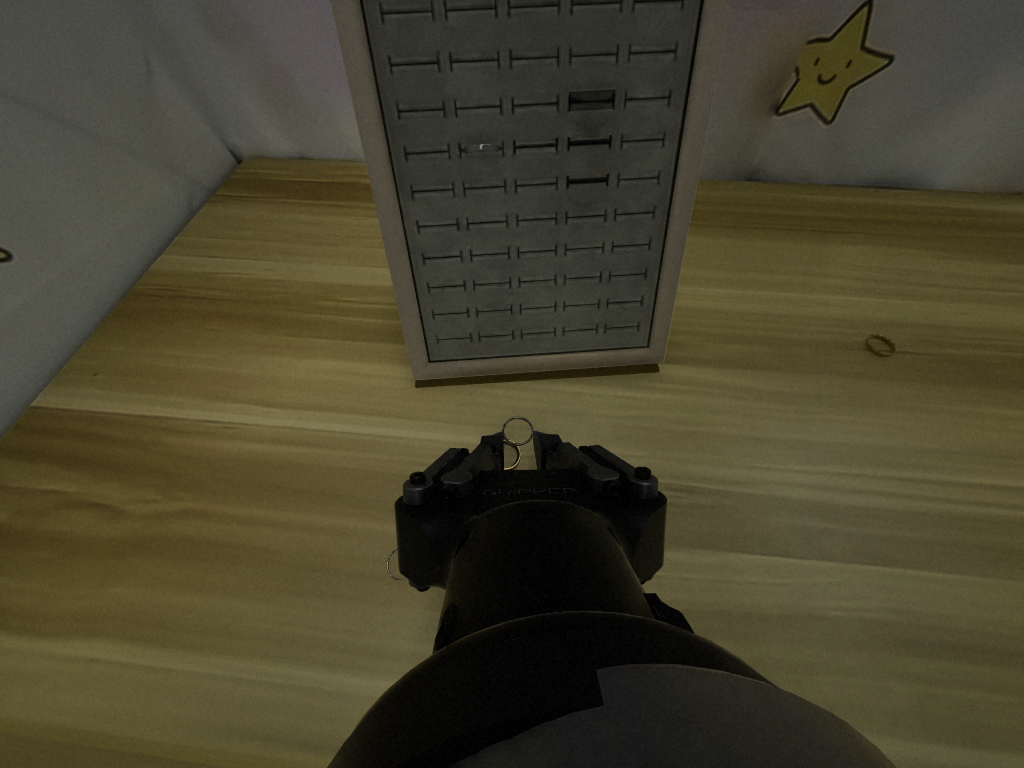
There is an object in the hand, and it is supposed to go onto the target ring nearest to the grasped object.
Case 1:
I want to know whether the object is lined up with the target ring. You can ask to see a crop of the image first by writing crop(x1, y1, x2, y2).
crop(440, 370, 570, 500)
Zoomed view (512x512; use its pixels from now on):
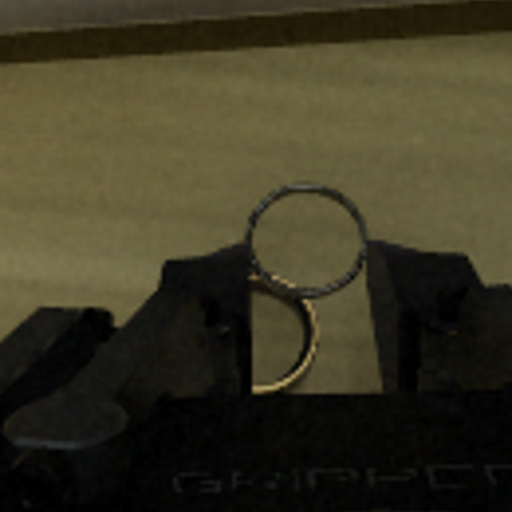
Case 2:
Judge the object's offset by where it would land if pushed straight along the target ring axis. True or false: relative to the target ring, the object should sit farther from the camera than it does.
False
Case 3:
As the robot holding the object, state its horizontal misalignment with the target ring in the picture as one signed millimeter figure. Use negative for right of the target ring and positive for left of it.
-8.7 mm
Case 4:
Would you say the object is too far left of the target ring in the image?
No
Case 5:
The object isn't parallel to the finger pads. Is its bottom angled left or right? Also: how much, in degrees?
Unclear from this view: probably between 45° left and 21° right. A closer look or another angle would help.
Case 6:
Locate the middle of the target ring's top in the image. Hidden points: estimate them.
(256,330)
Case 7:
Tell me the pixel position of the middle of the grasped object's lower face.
(306,243)
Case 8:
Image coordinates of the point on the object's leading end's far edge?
(305,188)
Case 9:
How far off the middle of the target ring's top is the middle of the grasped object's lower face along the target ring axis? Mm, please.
7.3 mm
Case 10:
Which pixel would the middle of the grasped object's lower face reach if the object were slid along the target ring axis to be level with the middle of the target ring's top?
(305,258)
